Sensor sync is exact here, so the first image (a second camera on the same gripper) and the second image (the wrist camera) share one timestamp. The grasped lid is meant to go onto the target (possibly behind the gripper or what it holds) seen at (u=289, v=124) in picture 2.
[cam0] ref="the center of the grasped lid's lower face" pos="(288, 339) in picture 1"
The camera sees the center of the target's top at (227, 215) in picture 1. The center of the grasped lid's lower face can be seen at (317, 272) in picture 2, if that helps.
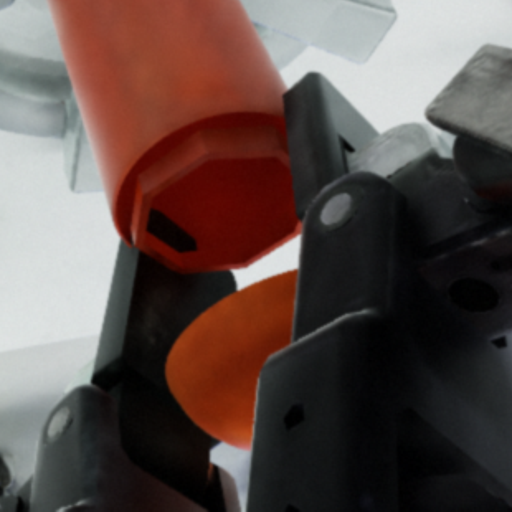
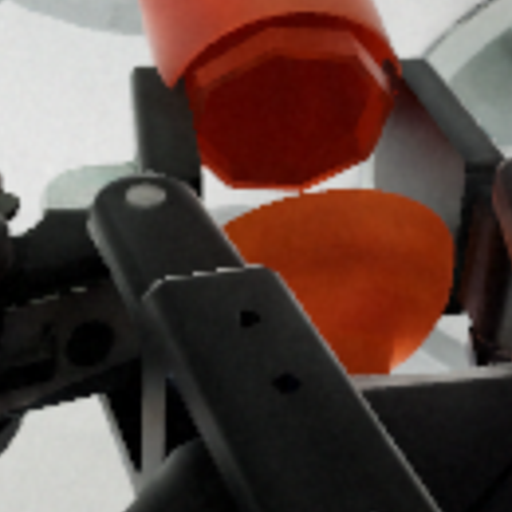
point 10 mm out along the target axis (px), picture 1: (244, 266)
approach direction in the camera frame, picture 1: [-0.27, -0.73, 0.63]
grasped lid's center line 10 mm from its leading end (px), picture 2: (328, 339)
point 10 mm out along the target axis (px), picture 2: (300, 180)
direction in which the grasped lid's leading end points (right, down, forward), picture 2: [0.01, -0.73, 0.68]
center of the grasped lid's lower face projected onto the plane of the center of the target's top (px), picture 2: (292, 143)
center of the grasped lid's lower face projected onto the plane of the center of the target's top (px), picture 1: (247, 220)
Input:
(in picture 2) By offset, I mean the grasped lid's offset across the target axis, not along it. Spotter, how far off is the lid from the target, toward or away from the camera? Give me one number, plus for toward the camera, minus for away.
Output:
-3.9 mm
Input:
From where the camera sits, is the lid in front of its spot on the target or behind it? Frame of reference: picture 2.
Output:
behind
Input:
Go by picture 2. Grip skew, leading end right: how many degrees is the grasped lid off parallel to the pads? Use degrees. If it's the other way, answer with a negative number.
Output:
1.2
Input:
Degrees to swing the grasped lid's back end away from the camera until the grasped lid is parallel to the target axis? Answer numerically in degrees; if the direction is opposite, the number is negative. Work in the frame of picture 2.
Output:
-0.8
